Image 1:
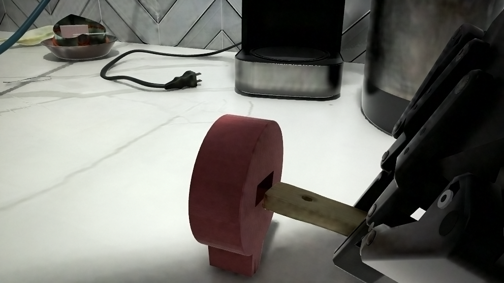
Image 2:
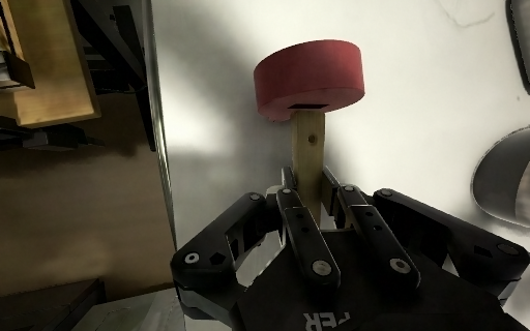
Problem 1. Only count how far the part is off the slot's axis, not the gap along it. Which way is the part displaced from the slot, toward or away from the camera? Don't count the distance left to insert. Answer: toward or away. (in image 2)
away
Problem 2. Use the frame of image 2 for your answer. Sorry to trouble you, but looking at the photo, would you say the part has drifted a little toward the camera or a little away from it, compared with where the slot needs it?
away
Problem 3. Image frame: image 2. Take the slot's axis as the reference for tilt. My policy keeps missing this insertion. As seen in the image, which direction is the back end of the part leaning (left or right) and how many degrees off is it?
Left, 5 degrees
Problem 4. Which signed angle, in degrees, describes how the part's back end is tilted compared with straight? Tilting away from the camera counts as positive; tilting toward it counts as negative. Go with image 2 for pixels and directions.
+4°
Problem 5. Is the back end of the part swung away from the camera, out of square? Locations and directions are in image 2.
Yes
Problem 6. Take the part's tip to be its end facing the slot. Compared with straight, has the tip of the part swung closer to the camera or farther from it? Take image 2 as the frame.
closer
